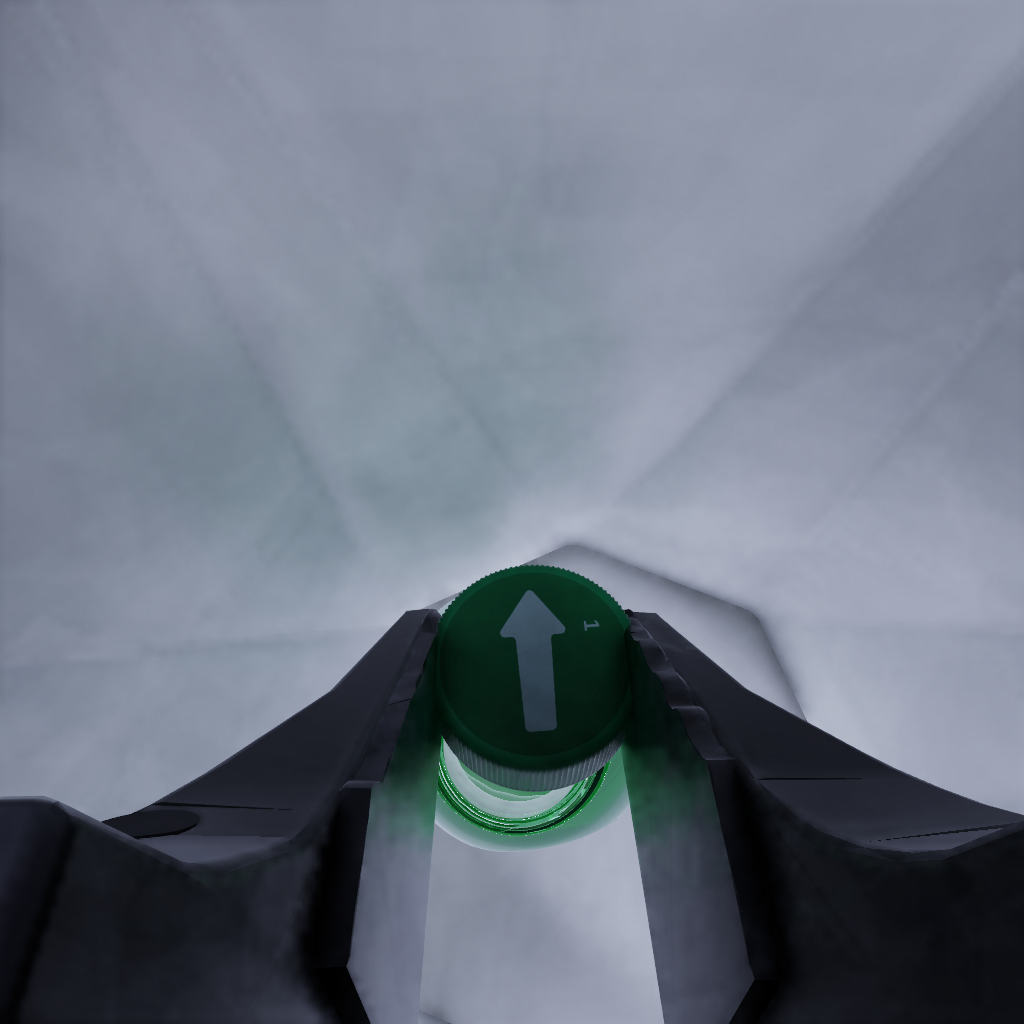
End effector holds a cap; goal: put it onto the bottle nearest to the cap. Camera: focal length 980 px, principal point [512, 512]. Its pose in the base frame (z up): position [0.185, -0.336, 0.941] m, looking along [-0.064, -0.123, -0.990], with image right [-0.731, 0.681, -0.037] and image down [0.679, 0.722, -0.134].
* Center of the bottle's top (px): [513, 745]
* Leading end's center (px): [533, 688]
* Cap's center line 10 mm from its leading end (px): [534, 666]
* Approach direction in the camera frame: [0.04, 0.13, 0.99]
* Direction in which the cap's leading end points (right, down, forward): [0.00, 0.47, 0.88]
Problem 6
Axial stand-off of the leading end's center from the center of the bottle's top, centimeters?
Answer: Can't tell exactly from nearly end-on: roughly 0.00 to 1.50 cm. A side view would settle it.
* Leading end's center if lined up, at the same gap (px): [511, 751]
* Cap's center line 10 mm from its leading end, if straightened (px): [532, 691]
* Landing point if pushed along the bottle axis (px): [534, 686]
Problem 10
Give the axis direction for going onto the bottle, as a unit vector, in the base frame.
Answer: [0.00, 0.00, -1.00]
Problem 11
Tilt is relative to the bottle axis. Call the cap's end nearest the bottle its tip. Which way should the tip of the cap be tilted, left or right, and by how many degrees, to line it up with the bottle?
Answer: Right, 2 degrees
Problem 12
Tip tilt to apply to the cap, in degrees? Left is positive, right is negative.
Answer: -2°
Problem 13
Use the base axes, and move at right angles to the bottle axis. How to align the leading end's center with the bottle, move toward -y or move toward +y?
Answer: +y
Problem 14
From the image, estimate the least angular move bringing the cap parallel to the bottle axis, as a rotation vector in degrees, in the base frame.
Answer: [-13, 15, 0]
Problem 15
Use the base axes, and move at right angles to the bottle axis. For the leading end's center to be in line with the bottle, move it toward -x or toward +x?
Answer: +x
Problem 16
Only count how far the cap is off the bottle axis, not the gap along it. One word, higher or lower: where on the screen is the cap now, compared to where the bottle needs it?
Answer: higher
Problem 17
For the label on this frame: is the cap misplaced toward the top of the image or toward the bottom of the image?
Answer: Top
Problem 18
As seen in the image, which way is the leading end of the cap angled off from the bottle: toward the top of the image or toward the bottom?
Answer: bottom
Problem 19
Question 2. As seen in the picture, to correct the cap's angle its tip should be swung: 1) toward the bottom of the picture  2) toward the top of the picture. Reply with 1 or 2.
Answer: 2
